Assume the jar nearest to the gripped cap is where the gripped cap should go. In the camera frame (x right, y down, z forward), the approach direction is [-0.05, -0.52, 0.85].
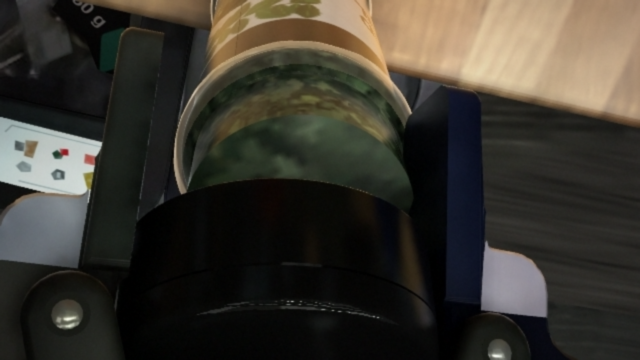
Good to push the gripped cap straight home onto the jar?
No. Tilt the gripped cap's back end 25 degrees toward the viewer, pivoting on its leading end. Shift the gripped cap 4.1 mm to the right and 0.6 mm toward the viewer. Then guide it straight on.

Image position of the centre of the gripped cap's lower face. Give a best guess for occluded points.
(277, 261)

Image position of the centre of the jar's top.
(300, 218)

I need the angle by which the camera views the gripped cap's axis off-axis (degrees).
62

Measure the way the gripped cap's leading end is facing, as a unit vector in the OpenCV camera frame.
[-0.03, -0.83, 0.56]

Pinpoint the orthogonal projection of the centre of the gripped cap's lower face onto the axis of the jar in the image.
(301, 257)

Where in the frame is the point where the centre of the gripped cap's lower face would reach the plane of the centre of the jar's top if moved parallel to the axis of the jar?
(277, 221)
